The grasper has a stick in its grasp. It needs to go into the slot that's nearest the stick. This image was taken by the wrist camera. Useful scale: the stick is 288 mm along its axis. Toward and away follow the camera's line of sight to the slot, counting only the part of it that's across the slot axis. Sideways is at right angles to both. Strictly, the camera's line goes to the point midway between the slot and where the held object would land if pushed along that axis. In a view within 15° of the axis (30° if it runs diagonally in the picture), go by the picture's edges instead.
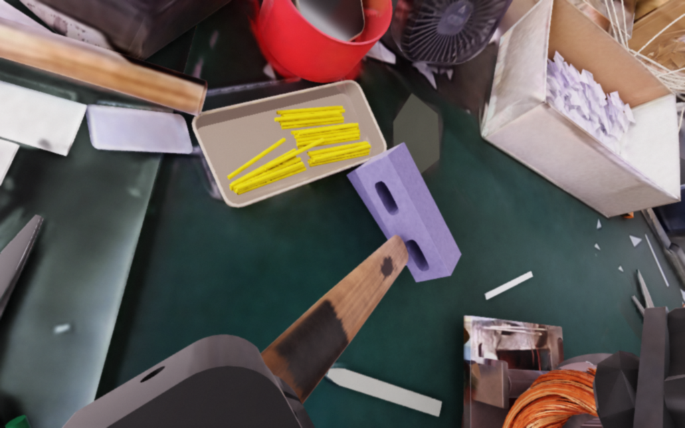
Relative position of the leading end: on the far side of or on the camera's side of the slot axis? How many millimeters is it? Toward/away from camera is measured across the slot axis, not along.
camera's side, 1 mm
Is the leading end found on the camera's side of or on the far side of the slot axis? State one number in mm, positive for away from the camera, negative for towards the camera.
-1
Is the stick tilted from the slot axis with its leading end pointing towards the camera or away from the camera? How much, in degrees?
away, 9°
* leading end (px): (403, 245)
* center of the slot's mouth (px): (417, 255)
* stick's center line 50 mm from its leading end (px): (377, 273)
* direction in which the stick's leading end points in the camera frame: [0.47, -0.30, 0.83]
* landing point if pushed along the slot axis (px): (404, 244)
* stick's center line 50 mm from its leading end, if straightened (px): (375, 283)
